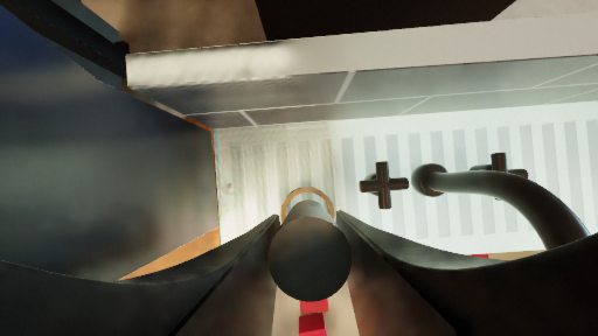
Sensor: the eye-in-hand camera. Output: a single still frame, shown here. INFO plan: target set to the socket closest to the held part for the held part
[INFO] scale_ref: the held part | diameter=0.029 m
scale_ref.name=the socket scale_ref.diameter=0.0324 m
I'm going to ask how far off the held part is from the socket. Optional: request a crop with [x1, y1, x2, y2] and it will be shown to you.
[250, 170, 390, 310]
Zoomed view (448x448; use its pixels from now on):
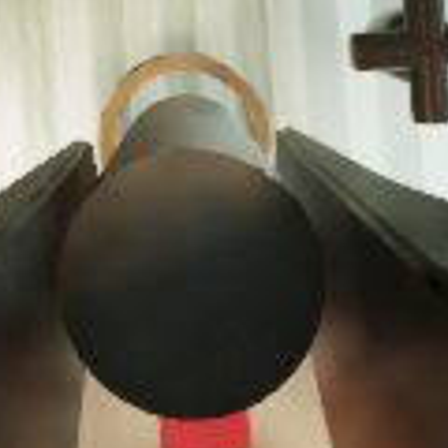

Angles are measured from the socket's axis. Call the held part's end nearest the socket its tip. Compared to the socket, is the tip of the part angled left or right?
Right.

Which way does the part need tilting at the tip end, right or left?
Left

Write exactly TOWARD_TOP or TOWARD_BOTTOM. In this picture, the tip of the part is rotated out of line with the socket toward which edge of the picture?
TOWARD_BOTTOM

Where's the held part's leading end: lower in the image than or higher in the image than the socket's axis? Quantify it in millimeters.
lower, 2 mm

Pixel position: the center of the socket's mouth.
[184, 141]

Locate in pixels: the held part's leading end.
[186, 160]

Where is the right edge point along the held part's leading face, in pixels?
[252, 160]

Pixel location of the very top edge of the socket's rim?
[184, 71]

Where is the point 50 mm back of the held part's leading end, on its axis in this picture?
[188, 207]

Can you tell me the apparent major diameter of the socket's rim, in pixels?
140 px

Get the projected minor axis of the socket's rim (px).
138 px

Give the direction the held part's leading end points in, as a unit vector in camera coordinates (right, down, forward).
[0.03, 0.07, 1.00]

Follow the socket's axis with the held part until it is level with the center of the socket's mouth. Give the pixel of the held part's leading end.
[185, 152]
